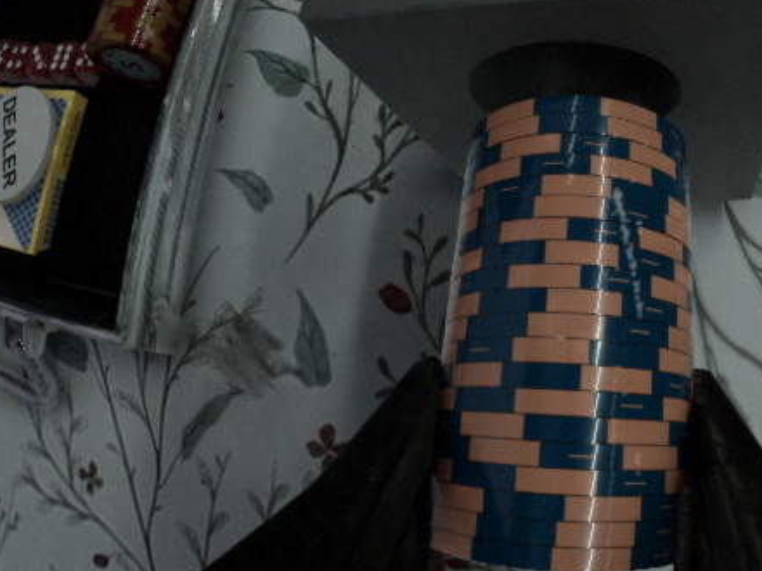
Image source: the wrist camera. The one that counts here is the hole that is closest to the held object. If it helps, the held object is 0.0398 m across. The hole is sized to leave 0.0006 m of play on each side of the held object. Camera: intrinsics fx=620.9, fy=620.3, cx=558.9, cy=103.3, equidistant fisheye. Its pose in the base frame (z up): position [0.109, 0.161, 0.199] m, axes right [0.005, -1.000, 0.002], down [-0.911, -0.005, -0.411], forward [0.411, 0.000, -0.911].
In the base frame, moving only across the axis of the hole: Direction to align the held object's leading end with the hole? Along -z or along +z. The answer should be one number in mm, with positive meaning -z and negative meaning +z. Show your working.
Move right ≈ -1.3 mm, along [-0.04, -1.00, 0.01]
Move to the far side ≈ 0.9 mm, along [0.00, -0.01, -1.00]
z: -1.3 × 0.01 + 0.9 × -1.0 = -0.9 mm
Answer: +0.9
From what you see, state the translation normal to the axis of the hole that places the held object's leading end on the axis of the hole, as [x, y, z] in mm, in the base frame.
[0.1, 1.2, -0.9]
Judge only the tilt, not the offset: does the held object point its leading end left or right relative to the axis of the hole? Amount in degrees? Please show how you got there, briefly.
Leading end at (578, 154)
50 mm back along its center line: (563, 437)
If it were straight, that would be at (565, 435)
The difference has a component of 2.2 px left
At about 6.28 px/mm, that's 2.2 / 6.28 = 0.4 mm
Its back end leans asin(0.4 / 50) = 0° that way
Answer: 0 degrees
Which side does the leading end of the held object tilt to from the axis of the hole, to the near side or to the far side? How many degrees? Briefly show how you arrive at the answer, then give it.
If it were straight, the held object would be seen about 70° from end-on
It's seen about 62° from end-on
Its back end leans 70 - 62 = 8° to the near side, so its leading end points to the far side
Answer: 8 degrees to the far side
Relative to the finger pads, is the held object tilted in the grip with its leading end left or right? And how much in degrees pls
0 degrees
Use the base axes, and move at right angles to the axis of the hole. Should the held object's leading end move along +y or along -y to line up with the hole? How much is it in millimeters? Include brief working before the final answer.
Move right ≈ -1.3 mm, along [-0.04, -1.00, 0.01]
Move to the far side ≈ 0.9 mm, along [0.00, -0.01, -1.00]
y: -1.3 × -1.0 + 0.9 × -0.01 = 1.3 mm
Answer: 1.3 mm +y
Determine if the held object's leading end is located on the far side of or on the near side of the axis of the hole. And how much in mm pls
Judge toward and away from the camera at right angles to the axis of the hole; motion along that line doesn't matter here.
0.9 mm to the near side
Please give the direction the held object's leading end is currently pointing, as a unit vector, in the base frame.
[0.99, -0.05, -0.15]
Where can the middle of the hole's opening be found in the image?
(574, 94)
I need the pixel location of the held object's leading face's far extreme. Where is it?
(576, 199)
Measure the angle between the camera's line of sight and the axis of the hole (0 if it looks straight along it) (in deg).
65
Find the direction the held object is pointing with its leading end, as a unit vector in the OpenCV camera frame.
[0.06, -0.84, 0.54]
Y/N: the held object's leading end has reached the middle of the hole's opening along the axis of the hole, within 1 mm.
No
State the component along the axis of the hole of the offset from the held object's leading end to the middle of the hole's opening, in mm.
12.5
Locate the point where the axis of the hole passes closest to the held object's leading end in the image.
(571, 156)
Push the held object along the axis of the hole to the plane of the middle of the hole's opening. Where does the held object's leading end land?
(580, 93)
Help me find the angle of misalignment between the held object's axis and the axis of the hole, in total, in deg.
9
